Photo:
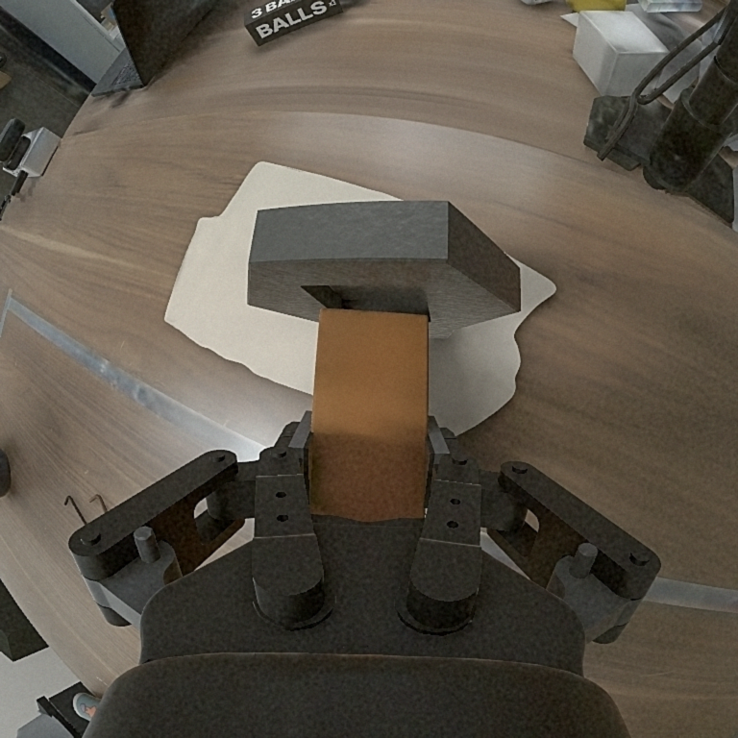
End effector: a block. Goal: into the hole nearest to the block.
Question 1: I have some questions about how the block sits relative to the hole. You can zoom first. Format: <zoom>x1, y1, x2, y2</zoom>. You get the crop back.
<zoom>260, 210, 590, 540</zoom>
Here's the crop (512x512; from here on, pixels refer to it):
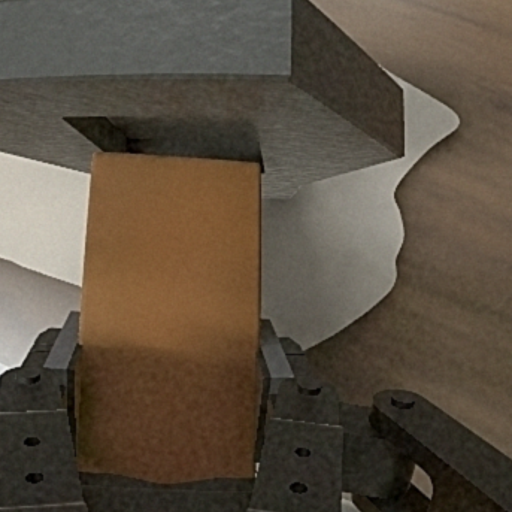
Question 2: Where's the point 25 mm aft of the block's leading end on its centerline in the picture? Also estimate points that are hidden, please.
[169, 275]
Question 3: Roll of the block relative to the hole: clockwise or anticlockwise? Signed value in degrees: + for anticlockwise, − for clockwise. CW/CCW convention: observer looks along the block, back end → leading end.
-11
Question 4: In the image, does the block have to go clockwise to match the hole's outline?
No.
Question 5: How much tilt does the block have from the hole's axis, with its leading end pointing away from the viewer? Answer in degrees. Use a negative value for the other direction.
9
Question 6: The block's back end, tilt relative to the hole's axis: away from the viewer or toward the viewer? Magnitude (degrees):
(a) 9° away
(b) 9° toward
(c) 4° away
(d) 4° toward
b
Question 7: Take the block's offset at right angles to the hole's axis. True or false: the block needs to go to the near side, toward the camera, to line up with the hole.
True
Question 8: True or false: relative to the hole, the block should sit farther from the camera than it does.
False
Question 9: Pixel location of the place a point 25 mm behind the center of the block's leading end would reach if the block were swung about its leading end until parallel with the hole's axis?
[168, 276]
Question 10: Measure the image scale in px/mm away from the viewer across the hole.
0.9
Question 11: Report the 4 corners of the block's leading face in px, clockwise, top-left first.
[92, 148], [261, 160], [236, 220], [110, 211]
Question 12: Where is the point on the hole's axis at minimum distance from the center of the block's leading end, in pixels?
[174, 178]
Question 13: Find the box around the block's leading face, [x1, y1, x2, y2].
[92, 148, 261, 220]
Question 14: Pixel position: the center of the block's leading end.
[175, 189]
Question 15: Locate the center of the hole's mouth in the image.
[177, 148]
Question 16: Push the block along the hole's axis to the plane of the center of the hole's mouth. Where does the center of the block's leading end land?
[177, 162]
